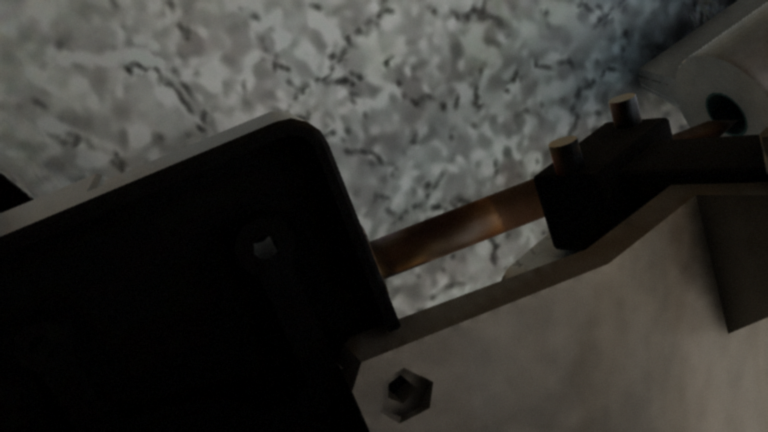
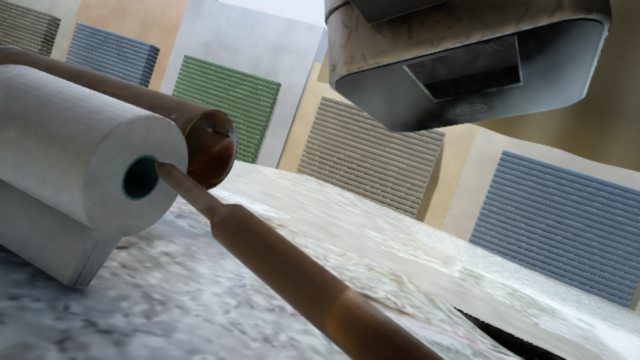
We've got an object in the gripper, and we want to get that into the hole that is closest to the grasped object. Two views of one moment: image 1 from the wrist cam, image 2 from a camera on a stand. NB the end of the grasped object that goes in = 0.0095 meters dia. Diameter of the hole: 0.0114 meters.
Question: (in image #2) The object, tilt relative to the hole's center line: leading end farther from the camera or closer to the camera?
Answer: Farther
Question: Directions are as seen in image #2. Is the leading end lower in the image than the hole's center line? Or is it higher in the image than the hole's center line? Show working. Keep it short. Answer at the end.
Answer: Leading end at [153, 160], hole at [142, 177]
Gap along the axis ≈ 1.3 mm
Pushed straight in, it lands at [149, 158]
Its miss has a component of 20.3 px up in the image
Scale that way ≈ 3.84 px/mm
Offset = 20.3 / 3.84 = 5.3 mm
Answer: Higher
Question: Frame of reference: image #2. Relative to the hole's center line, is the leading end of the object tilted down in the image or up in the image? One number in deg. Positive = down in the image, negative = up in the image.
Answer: -11
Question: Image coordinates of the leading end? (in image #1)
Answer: [738, 120]
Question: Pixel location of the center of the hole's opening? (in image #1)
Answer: [726, 114]
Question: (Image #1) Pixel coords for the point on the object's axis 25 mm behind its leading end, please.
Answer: [643, 157]
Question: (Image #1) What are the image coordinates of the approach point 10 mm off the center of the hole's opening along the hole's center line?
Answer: [695, 136]
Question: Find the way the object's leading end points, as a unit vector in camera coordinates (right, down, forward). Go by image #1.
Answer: [0.93, -0.36, 0.04]
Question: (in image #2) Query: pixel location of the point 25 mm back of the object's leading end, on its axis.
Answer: [210, 207]
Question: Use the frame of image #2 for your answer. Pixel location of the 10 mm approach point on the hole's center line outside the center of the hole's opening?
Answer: [171, 190]
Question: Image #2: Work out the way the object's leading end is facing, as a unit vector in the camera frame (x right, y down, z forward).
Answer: [-0.74, -0.46, 0.49]
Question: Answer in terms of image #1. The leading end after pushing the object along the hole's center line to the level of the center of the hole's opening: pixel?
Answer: [742, 117]
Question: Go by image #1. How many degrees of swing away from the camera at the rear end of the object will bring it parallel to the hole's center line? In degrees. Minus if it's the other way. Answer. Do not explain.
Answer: -2
